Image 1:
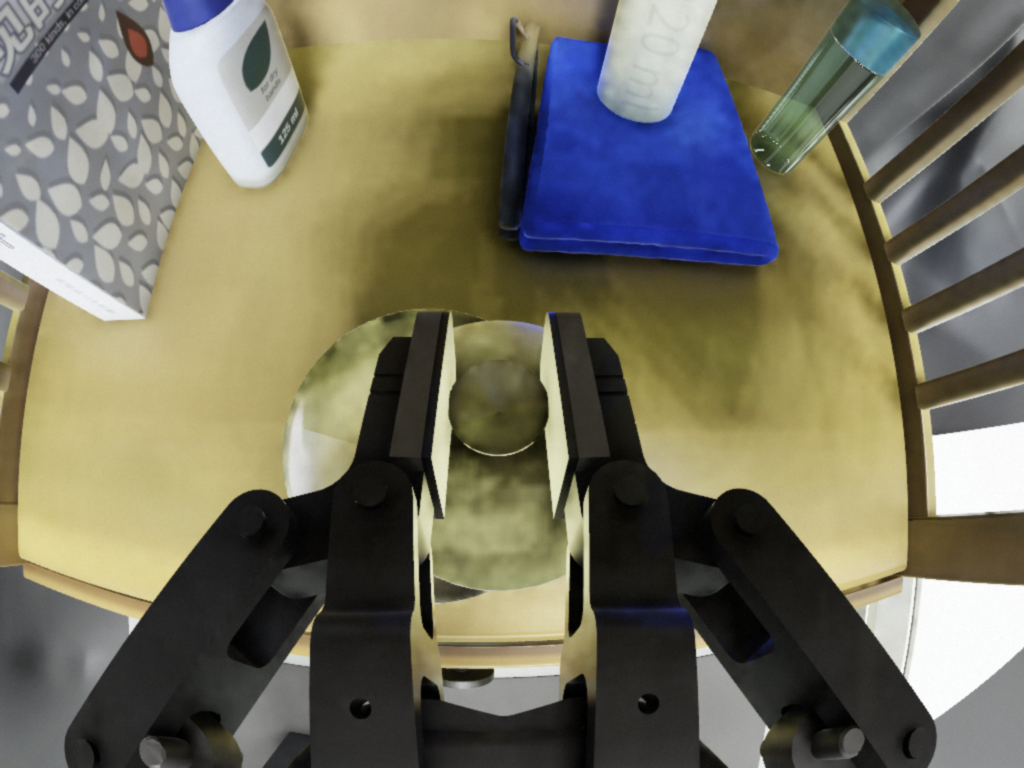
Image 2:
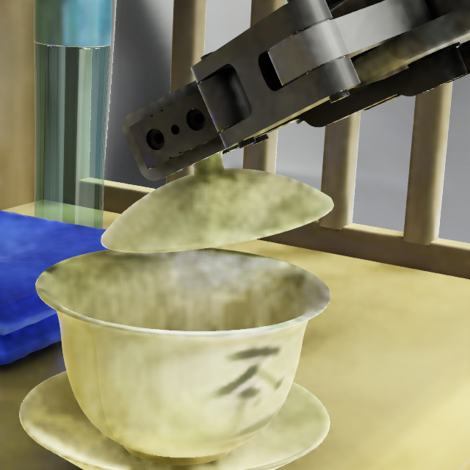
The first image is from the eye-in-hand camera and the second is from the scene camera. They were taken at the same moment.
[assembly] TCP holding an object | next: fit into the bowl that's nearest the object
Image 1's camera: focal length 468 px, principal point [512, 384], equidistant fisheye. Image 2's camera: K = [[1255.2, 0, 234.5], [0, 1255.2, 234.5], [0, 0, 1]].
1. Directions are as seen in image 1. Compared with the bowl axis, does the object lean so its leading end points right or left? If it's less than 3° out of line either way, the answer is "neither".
Right
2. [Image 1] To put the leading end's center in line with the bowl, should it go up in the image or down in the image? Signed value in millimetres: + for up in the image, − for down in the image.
-1.2
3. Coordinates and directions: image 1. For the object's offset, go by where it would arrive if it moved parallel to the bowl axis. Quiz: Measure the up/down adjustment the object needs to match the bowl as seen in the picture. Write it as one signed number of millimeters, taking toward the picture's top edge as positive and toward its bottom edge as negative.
-1.2 mm
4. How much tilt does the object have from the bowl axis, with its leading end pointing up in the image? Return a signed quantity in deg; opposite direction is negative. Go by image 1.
-11
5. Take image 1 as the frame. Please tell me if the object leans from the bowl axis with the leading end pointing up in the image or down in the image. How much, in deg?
Down, 11°
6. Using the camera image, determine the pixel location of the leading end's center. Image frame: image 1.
[499, 445]
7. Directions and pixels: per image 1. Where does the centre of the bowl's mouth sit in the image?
[422, 453]
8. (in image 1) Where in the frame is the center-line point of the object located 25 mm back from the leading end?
[498, 411]
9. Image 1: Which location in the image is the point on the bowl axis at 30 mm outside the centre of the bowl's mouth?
[409, 444]
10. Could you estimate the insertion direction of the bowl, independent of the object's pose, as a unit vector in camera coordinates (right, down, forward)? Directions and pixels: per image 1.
[-0.09, 0.22, 0.97]
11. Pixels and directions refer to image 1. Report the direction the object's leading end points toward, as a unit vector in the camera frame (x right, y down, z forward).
[-0.02, 0.41, 0.91]
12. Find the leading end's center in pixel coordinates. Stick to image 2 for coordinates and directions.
[217, 222]
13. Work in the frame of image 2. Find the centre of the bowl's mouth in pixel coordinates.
[183, 286]
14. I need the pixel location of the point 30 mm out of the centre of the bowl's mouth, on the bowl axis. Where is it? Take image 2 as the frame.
[187, 190]
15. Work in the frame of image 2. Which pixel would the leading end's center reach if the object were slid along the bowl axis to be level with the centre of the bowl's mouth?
[215, 270]
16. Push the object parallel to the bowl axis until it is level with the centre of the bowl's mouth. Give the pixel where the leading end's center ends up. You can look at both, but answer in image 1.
[495, 450]
